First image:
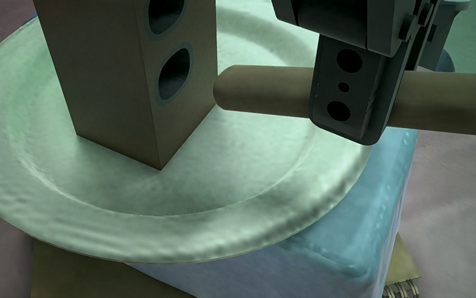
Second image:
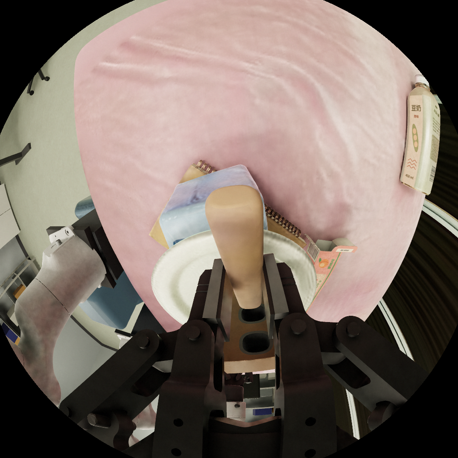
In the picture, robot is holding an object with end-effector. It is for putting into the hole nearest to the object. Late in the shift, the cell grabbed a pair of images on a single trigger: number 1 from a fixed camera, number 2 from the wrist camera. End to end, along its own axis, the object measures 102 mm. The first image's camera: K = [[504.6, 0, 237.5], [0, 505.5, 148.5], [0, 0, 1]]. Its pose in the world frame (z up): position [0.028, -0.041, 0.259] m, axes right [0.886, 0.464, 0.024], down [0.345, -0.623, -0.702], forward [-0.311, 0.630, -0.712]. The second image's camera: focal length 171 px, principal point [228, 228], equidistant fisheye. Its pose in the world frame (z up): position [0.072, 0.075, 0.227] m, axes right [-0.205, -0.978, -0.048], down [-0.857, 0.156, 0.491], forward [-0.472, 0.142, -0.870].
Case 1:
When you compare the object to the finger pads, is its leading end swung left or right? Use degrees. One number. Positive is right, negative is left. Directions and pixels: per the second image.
0
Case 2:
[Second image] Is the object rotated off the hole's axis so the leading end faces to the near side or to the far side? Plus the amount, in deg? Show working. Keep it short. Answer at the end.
If it were straight, the object would be seen about 37° from end-on
It's seen about 17° from end-on
Its rear end leans 37 - 17 = 20° to the near side, so its leading end points to the far side
So: far side, 20 degrees
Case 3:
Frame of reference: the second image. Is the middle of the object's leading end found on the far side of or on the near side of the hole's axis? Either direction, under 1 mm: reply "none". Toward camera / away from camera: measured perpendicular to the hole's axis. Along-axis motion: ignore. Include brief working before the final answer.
The second image: leading end at [250, 301], hole at [253, 313]
The first image: leading end at [226, 86], hole at [174, 74]
Let g be the gap along the axis, d the offset away from the second image's camera, and s the offset to the right in the second image
s ≈ -0.6 mm
In the second image it looks 9.9 mm out along the axis: 0.54 g + 0.84 d = 9.9
In the first image it looks 18.9 mm out along the axis: 0.89 g + 0.35 d - 0.3 s = 18.9
Solving: g = 21.9 mm, d = -2.3 mm
So: near side
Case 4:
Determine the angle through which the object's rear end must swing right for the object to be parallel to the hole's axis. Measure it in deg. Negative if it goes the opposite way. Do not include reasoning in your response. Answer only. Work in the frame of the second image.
-1
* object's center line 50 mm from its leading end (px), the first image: [359, 95]
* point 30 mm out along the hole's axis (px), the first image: [245, 99]
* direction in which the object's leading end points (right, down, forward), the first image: [-0.81, -0.12, 0.57]
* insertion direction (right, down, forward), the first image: [-0.89, -0.35, 0.31]
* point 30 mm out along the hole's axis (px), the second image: [249, 292]
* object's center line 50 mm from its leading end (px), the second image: [245, 274]
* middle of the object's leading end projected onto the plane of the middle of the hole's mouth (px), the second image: [253, 315]
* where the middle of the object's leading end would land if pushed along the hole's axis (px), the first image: [174, 68]
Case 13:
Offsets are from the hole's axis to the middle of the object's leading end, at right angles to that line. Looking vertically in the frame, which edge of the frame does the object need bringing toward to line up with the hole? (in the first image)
The bottom edge
